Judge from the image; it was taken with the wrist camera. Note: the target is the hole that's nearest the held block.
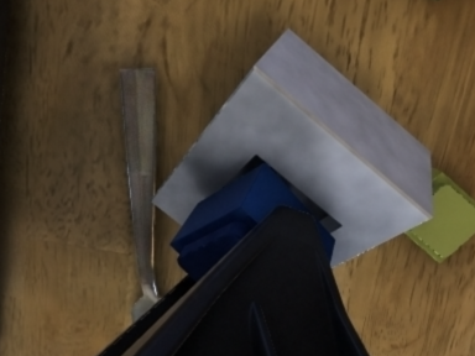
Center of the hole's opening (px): (266, 216)
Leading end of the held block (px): (262, 220)
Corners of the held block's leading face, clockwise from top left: (197, 203), (265, 161), (336, 239), (260, 266)
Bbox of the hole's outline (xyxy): [202, 154, 342, 266]
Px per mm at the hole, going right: 3.2
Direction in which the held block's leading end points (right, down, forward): [0.37, -0.56, 0.74]
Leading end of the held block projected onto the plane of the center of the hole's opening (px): (264, 215)
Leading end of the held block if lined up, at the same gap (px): (264, 220)

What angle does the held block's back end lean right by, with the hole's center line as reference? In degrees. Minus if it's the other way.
+1

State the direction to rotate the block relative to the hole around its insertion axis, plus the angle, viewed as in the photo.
counterclockwise, 10°

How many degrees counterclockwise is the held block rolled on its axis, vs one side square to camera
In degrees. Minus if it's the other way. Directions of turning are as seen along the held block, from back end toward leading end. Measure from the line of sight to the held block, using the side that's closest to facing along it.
-30
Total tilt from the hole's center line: 1°
